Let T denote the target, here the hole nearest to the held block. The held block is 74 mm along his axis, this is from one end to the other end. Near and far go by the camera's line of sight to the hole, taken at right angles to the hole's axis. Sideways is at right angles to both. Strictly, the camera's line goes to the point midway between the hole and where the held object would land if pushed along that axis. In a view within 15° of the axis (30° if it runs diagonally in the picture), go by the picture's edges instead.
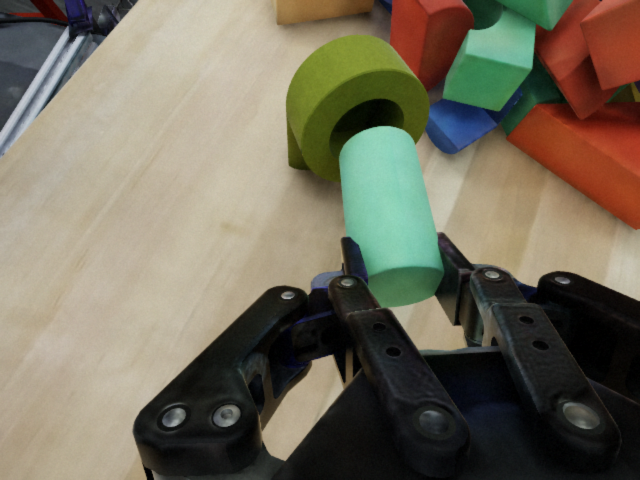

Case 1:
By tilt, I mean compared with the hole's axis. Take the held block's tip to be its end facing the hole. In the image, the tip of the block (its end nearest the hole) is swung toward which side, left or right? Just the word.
right
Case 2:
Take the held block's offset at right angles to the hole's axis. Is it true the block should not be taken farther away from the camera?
Yes
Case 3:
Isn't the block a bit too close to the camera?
No
